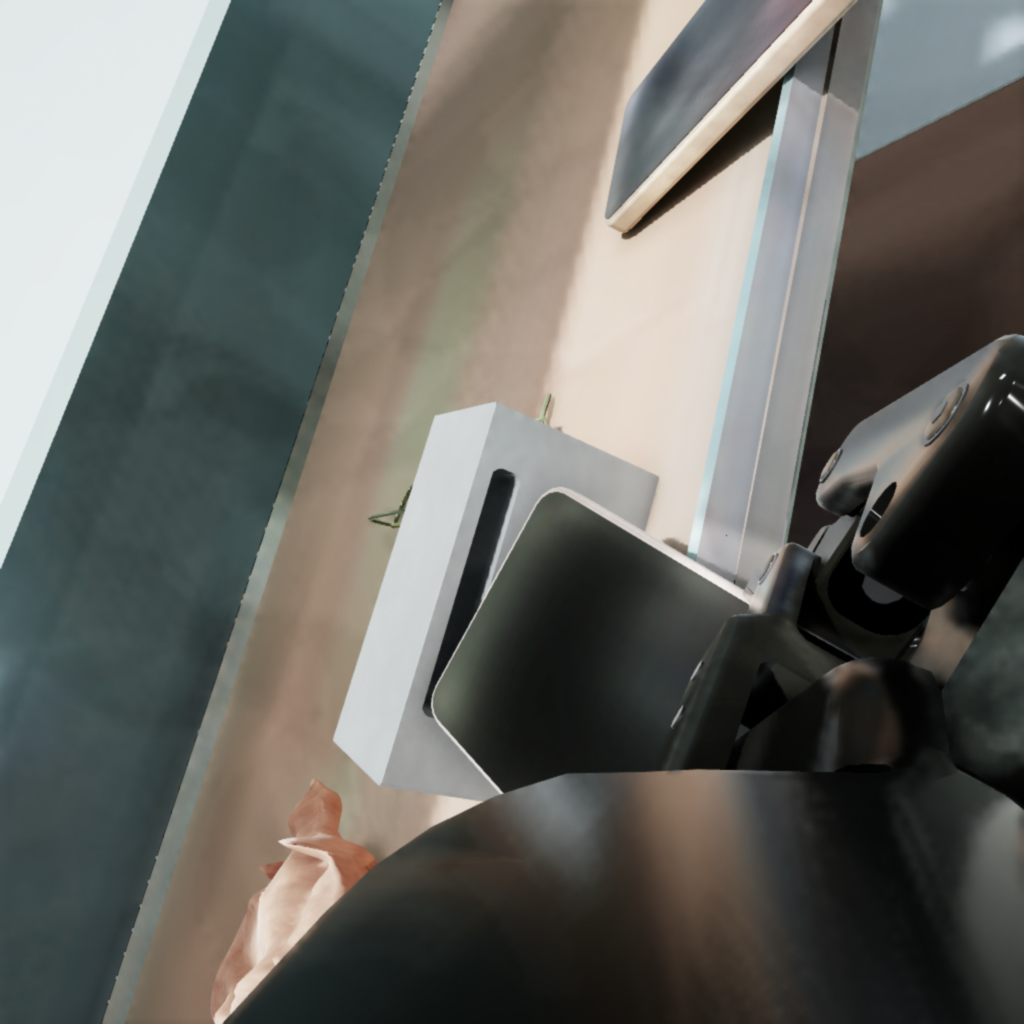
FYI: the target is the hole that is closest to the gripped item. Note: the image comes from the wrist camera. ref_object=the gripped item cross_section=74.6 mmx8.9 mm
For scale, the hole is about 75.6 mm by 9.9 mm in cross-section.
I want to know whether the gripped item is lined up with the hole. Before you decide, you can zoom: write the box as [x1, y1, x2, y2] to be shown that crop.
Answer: [280, 270, 790, 780]
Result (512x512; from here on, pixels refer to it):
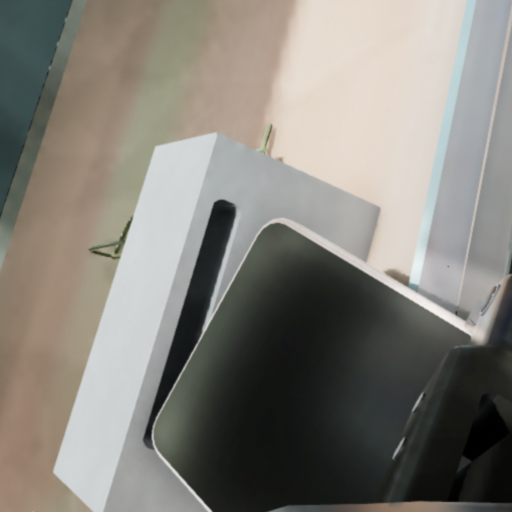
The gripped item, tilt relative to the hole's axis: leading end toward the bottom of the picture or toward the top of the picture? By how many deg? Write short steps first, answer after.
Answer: Leading end at (213, 327)
50 mm back along its center line: (337, 430)
If it were straight, that would be at (318, 353)
The difference has a component of 72.9 px toward the bottom of the picture
At about 4.43 px/mm, that's 72.9 / 4.43 = 16.5 mm
Its rear end leans asin(16.5 / 50) = 19° that way, so its leading end points toward the top of the picture
So: 19° up
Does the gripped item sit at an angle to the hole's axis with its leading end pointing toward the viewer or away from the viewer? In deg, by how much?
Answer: 17° toward
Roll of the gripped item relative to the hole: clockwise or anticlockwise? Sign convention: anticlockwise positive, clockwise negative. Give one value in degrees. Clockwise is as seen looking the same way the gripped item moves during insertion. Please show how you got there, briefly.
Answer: Across its leading end, its midline runs from (156, 430) to (271, 222)
Matched to the hole, that would run from (159, 430) to (269, 221)
So it's rolled about 2° clockwise
So: -2
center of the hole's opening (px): (193, 323)
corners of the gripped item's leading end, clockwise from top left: (262, 218), (280, 226), (166, 431), (146, 428)
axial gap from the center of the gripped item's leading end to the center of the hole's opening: 12.0 mm
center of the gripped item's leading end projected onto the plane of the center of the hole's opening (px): (193, 323)
